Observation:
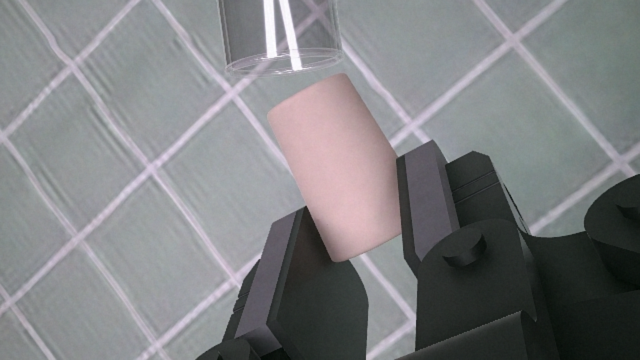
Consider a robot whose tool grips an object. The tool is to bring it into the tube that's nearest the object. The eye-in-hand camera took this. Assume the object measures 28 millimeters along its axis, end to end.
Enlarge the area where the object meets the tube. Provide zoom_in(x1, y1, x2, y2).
zoom_in(180, 10, 440, 270)
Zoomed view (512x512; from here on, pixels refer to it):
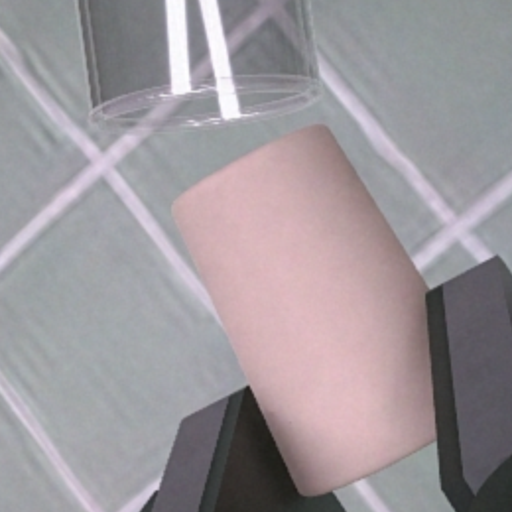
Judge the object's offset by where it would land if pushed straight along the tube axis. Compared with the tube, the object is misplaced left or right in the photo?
Right
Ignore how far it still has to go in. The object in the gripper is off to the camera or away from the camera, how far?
Away from the camera, 4.3 mm.
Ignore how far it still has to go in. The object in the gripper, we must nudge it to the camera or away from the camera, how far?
To the camera, 4.3 mm.
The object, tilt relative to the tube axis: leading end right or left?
left
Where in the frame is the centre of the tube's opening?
(207, 113)
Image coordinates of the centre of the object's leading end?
(246, 164)
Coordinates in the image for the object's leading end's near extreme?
(245, 152)
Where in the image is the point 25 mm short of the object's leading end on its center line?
(382, 418)
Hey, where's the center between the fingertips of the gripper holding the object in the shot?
(396, 460)
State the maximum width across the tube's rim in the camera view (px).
205 px
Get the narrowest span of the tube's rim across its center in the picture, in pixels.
30 px
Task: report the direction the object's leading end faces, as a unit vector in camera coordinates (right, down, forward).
[-0.47, -0.88, -0.01]
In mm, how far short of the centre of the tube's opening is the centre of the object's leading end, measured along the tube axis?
4.1 mm
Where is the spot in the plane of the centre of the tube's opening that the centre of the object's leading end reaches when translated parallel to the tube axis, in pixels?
(240, 116)
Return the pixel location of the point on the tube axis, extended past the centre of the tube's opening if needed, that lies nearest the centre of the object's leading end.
(214, 162)
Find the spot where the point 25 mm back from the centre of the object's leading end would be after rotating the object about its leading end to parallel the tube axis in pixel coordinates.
(285, 450)
